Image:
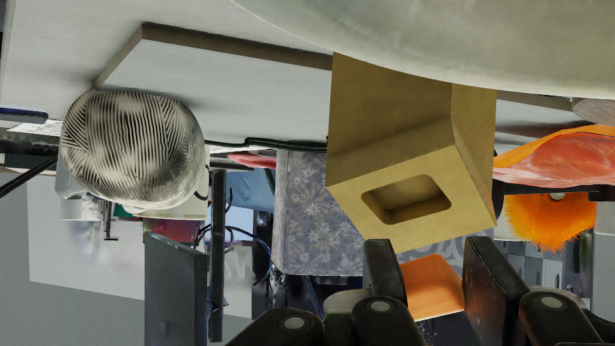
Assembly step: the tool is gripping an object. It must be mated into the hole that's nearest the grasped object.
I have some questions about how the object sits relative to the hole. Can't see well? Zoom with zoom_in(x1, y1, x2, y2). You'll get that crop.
zoom_in(310, 140, 500, 330)
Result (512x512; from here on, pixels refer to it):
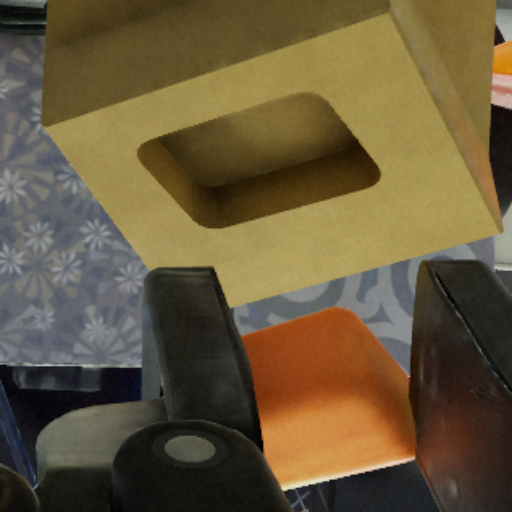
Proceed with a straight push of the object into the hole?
No. Swing the object's rear end 3.2° away from the viewer, pivoting on its leading end. Move the object 2.2 mm to the left. Then guide it straight in.
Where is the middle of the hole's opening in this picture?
(258, 164)
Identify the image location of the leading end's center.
(293, 360)
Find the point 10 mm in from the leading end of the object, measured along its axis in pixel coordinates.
(300, 434)
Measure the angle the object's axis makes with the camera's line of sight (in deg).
51.2°
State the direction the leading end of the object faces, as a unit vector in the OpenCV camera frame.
[0.06, -0.67, 0.74]
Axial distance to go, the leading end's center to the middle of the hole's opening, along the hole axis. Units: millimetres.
29.7 mm
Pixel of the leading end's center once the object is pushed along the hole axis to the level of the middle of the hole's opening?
(276, 163)
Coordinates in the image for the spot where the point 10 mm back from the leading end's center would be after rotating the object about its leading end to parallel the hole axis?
(299, 437)
